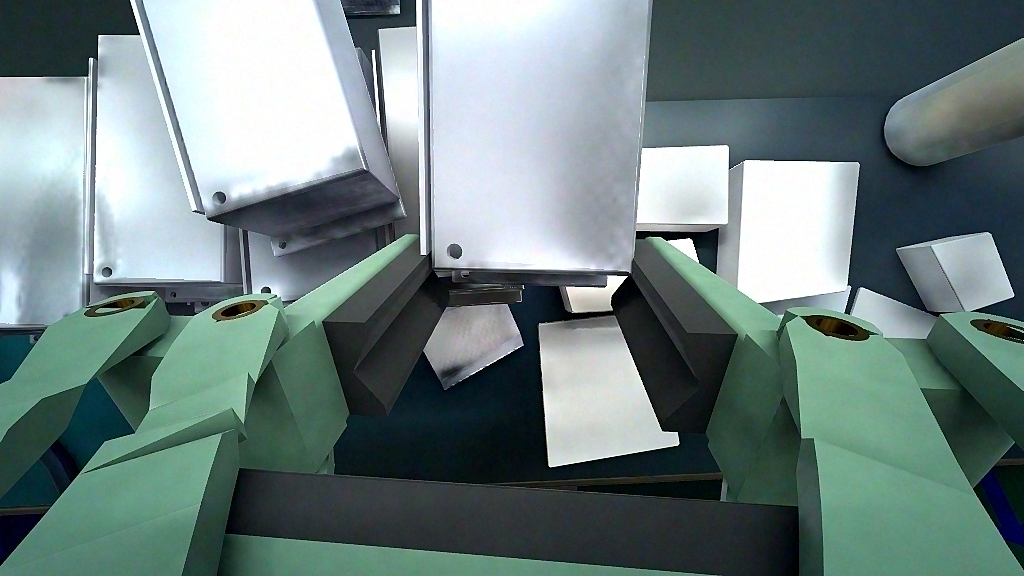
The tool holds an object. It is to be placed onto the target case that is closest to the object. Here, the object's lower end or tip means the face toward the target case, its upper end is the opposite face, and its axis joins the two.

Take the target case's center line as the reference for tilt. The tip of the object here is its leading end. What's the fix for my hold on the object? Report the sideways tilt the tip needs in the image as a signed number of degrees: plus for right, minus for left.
-7°

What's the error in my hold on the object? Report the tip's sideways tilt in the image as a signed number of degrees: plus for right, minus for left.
7°

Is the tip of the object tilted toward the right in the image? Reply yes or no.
yes

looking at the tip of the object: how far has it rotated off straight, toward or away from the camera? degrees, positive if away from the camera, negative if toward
+8°

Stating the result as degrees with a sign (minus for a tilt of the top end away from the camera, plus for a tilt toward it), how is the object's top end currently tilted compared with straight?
+8°

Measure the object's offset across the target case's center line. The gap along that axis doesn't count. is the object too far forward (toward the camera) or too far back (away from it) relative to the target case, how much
too far forward, 5.8 mm

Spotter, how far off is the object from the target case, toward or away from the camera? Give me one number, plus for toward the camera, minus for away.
+5.8 mm

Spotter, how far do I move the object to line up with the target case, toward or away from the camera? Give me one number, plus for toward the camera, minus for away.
-5.8 mm

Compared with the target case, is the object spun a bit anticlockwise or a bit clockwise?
clockwise

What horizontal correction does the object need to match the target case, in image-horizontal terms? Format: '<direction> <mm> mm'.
left 30.9 mm

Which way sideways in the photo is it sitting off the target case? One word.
right

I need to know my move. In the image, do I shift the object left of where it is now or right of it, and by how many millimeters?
Left of it, 30.9 mm
